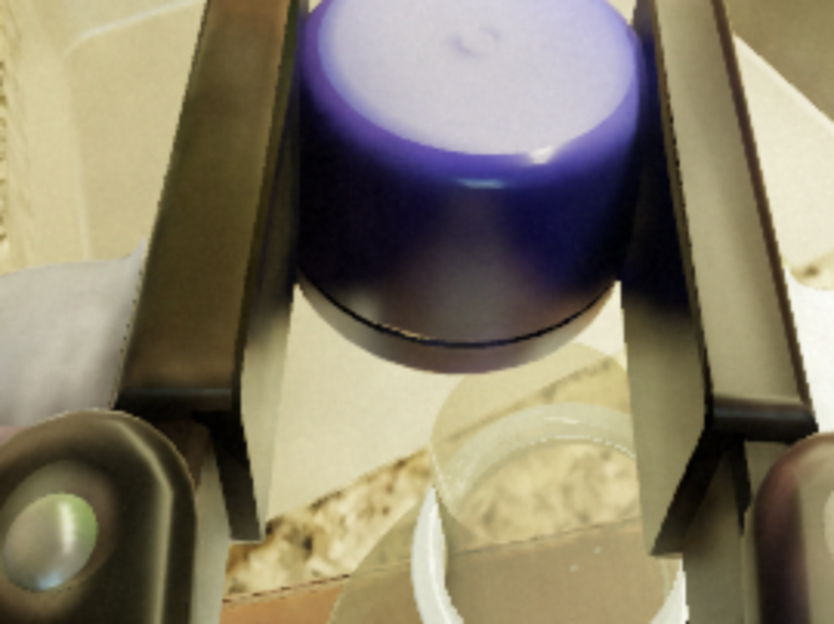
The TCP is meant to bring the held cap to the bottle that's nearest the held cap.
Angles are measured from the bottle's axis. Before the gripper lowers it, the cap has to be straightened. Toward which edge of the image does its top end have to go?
Left

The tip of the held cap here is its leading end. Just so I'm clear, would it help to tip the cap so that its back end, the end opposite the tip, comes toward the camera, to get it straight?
No

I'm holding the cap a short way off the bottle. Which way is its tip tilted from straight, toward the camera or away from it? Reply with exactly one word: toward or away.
away
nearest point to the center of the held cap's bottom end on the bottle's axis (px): [496, 226]
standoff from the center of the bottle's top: 29.4 mm
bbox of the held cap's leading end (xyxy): [284, 117, 620, 382]

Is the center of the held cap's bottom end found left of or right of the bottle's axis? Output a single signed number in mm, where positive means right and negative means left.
-3.7

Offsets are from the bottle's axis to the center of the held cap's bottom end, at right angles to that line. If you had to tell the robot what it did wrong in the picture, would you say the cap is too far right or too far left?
I'd say it's too far left.
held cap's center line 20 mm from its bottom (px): [475, 58]
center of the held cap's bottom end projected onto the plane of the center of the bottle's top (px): [503, 440]
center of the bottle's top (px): [539, 434]
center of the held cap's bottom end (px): [455, 233]
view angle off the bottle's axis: 35.3 deg
